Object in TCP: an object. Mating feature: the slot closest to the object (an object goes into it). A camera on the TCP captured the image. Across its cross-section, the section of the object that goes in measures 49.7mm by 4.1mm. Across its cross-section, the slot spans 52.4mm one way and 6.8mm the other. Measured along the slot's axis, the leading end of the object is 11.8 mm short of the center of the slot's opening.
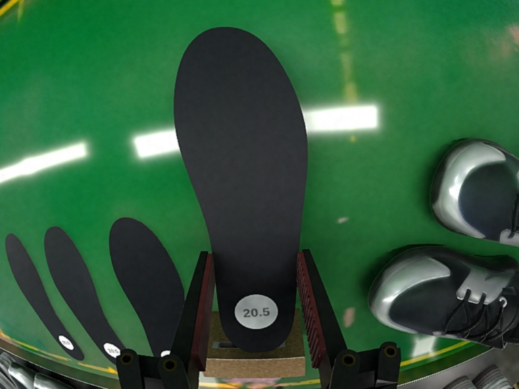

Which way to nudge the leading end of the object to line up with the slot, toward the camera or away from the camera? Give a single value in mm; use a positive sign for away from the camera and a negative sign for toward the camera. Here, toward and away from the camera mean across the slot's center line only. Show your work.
Leading end at [260, 350], slot at [248, 345]
Gap along the axis ≈ 11.8 mm
Pushed straight in, it lands at [262, 359]
Its miss has a component of 16.5 px toward the camera
Scale that way ≈ 0.87 px/mm
Offset = 16.5 / 0.87 = 19.0 mm
Final answer: +19.0
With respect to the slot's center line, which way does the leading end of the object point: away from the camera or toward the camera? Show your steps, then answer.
If it were straight, the object would be seen about 41° from end-on
It's seen about 46° from end-on
Its back end leans 46 - 41 = 5° away from the camera, so its leading end points toward the camera
Final answer: Toward
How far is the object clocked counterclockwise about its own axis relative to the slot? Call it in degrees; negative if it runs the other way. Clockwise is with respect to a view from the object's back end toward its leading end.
+4
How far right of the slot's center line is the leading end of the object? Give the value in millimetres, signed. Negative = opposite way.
+9.3
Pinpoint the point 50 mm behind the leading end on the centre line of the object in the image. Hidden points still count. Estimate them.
[253, 299]
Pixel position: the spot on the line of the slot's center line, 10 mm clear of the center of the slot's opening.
[246, 337]
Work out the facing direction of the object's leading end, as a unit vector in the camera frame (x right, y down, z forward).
[0.10, 0.98, 0.18]
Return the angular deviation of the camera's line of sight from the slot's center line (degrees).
43°
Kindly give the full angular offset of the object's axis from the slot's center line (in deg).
5°
